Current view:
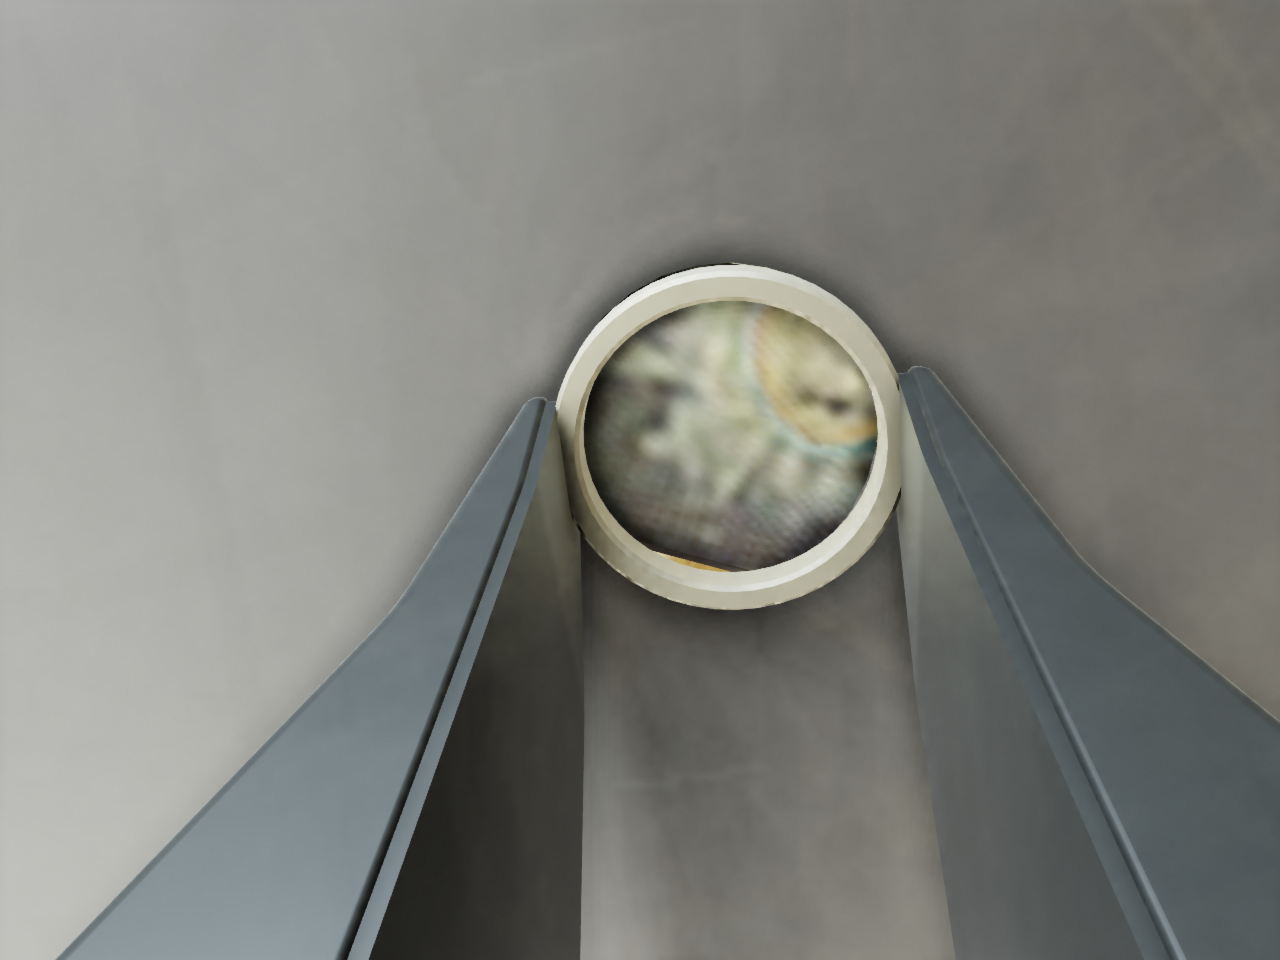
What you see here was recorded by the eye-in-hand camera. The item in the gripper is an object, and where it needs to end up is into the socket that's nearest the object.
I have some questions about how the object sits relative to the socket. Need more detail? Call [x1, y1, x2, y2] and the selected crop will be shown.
[430, 190, 970, 730]
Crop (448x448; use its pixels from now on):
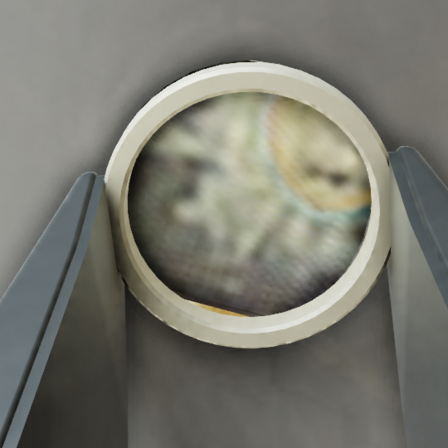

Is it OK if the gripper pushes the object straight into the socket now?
No. Tilt the object's rear end 10 degrees right and 10 degrees up in the image, pivoting on its leading end. Then slide it straight in.

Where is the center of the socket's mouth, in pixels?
(244, 201)

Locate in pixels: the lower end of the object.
(247, 206)

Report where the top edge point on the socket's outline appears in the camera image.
(246, 59)

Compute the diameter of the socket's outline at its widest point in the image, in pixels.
277 px

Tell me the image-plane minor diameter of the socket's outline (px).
267 px

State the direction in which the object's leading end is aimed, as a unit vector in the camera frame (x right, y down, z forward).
[0.08, -0.36, 0.93]

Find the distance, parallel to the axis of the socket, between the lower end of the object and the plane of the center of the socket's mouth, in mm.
Hard to tell from nearly end-on: probably 1 to 12 mm. A look from the side would settle it.

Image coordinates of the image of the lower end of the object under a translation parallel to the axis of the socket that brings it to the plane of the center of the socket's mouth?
(240, 200)

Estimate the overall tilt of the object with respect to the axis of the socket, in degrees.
14 degrees
